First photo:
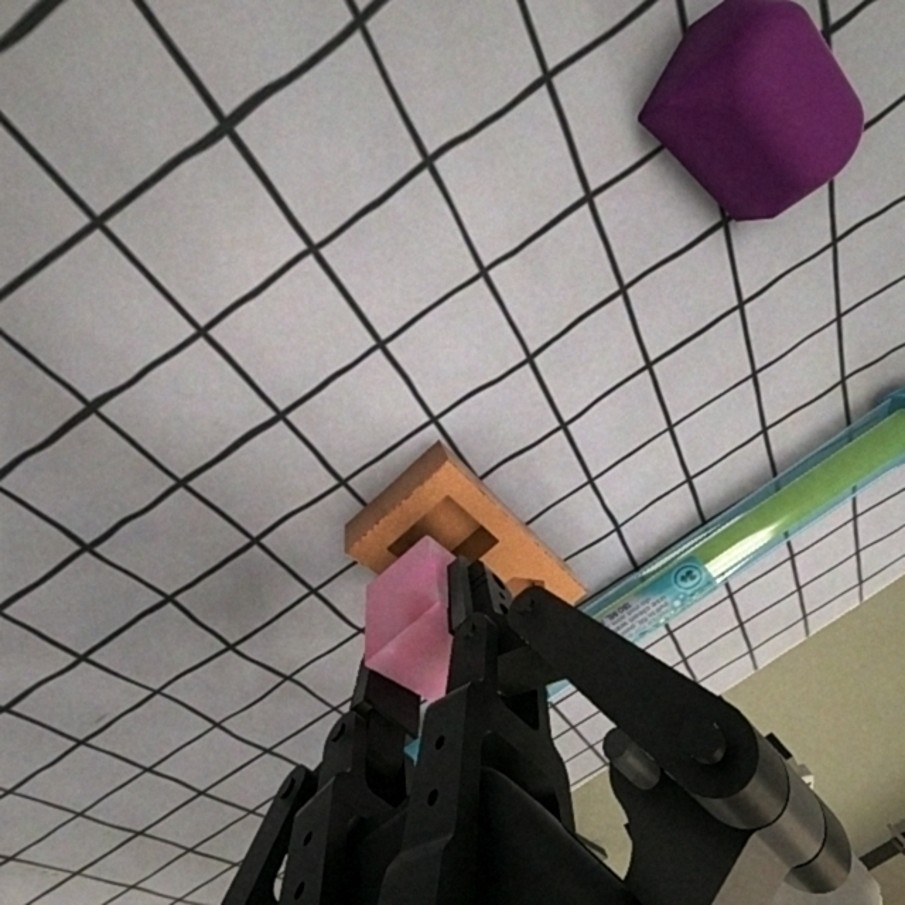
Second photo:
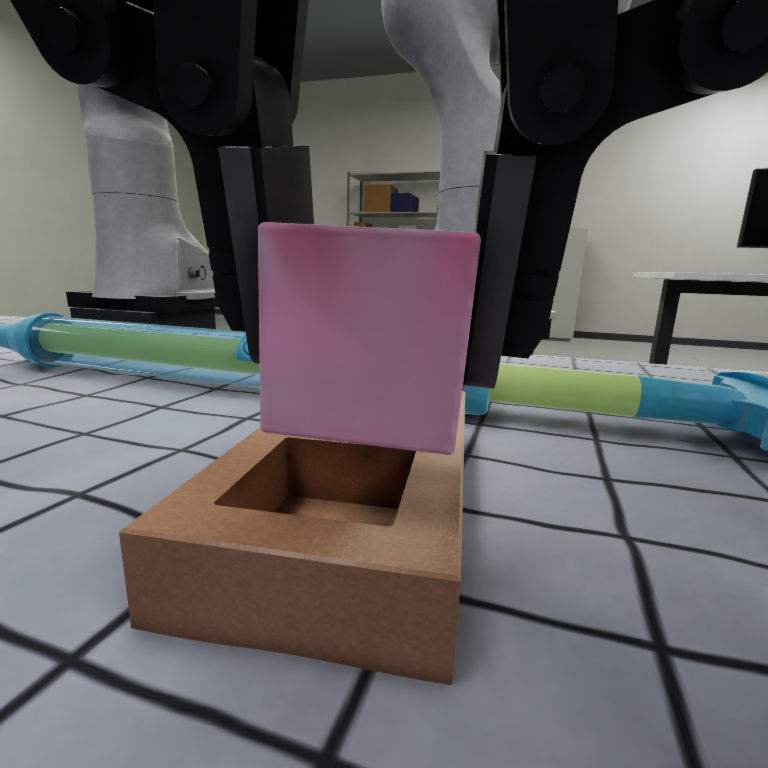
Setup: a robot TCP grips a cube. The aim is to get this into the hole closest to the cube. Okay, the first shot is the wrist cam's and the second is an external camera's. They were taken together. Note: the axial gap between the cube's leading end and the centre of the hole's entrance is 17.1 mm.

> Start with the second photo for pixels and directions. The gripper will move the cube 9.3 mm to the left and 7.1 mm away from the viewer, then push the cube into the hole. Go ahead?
No. Swing the cube's back end 2° away from the viewer, pivoting on its leading end. Then make that move, and slide it straight in.
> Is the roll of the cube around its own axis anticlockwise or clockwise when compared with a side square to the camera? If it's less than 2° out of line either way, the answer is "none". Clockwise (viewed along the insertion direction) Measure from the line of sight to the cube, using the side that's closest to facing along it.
clockwise
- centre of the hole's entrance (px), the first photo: (444, 545)
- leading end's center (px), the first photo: (426, 583)
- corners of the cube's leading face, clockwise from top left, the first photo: (363, 586), (426, 533), (485, 579), (426, 627)
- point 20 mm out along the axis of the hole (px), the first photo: (455, 576)
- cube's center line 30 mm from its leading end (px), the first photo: (437, 646)
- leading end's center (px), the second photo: (373, 410)
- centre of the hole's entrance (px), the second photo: (329, 473)
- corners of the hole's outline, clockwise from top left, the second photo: (211, 504), (286, 436), (416, 449), (393, 527)
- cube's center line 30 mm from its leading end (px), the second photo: (382, 257)
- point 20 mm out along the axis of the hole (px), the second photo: (329, 387)
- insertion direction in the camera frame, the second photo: [-0.03, 0.97, 0.25]
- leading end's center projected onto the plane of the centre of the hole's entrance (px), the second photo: (371, 487)
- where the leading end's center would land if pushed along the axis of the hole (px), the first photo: (419, 555)
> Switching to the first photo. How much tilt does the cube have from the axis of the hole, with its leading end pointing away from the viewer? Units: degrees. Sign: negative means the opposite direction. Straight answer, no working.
1
